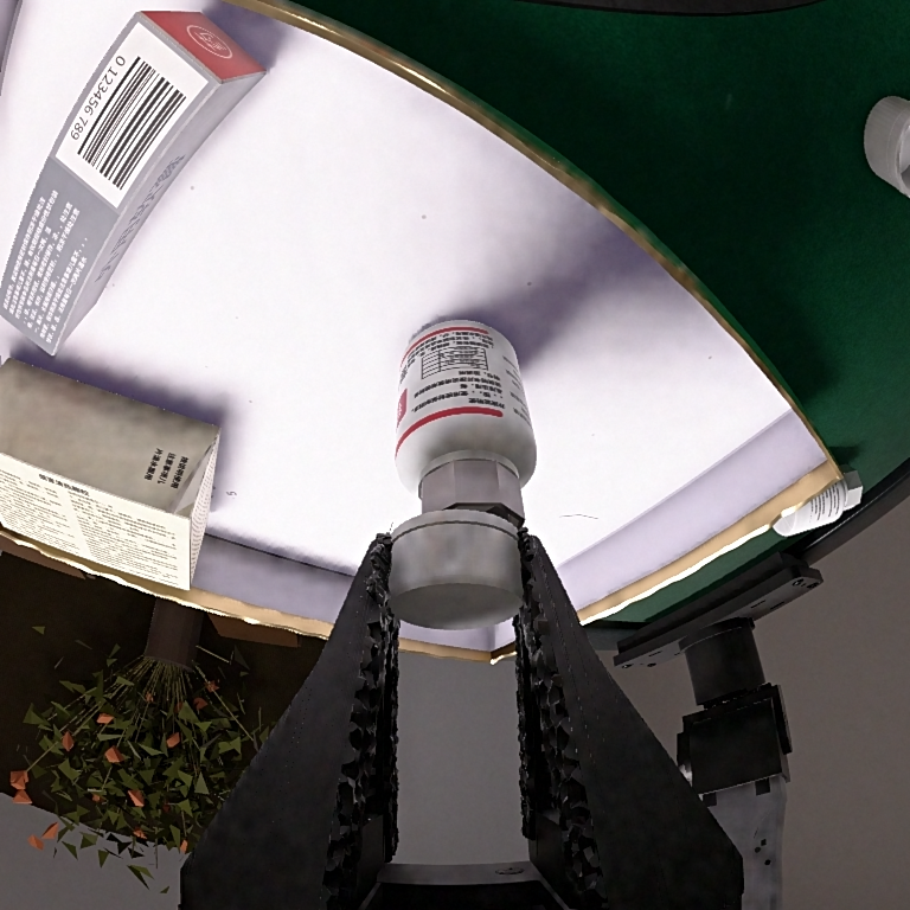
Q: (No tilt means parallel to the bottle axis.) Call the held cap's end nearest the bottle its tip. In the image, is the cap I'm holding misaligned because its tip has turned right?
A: Yes
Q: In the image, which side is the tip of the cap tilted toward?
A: Right
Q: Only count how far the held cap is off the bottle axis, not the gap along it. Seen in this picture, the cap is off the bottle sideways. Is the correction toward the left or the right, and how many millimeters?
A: Toward the right, 4 mm
